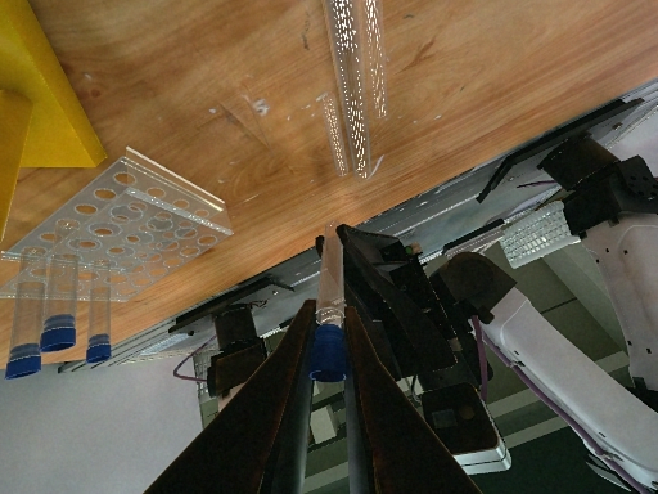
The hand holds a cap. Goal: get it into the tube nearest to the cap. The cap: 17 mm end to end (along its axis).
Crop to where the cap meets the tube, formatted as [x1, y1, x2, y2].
[240, 270, 370, 400]
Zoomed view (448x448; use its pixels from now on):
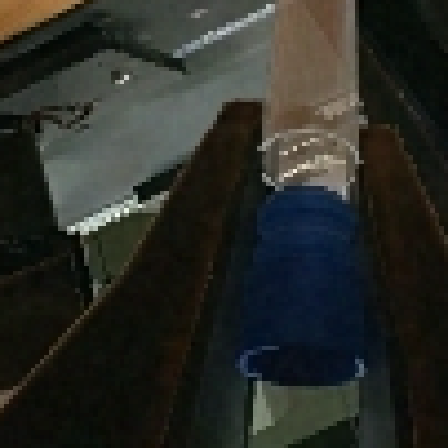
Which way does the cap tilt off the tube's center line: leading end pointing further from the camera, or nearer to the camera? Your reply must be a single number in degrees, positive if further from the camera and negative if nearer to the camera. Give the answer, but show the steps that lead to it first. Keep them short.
If it were straight, the cap would be seen about 55° from end-on
It's seen about 63° from end-on
Its rear end leans 63 - 55 = 8° further from the camera, so its leading end points nearer to the camera
Answer: -8
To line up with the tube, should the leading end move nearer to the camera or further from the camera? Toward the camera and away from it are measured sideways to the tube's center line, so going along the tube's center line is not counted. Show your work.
Leading end at [307, 204], tube at [308, 164]
Gap along the axis ≈ 3.9 mm
Pushed straight in, it lands at [308, 175]
Its miss has a component of 11.3 px further from the camera
Scale that way ≈ 5.46 px/mm
Offset = 11.3 / 5.46 = 2.1 mm
Answer: Nearer
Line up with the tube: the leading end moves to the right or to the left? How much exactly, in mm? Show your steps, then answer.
Leading end at [307, 204], tube at [308, 164]
Gap along the axis ≈ 3.9 mm
Pushed straight in, it lands at [308, 175]
Its miss has a component of 1.1 px to the right
Scale that way ≈ 8.56 px/mm
Offset = 1.1 / 8.56 = 0.1 mm
Answer: Left, 0.1 mm
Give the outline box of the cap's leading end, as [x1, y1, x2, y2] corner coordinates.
[259, 180, 355, 226]
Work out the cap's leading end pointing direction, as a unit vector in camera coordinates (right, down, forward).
[0.04, -0.68, 0.73]
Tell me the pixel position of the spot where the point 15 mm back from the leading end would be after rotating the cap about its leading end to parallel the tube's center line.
[301, 338]
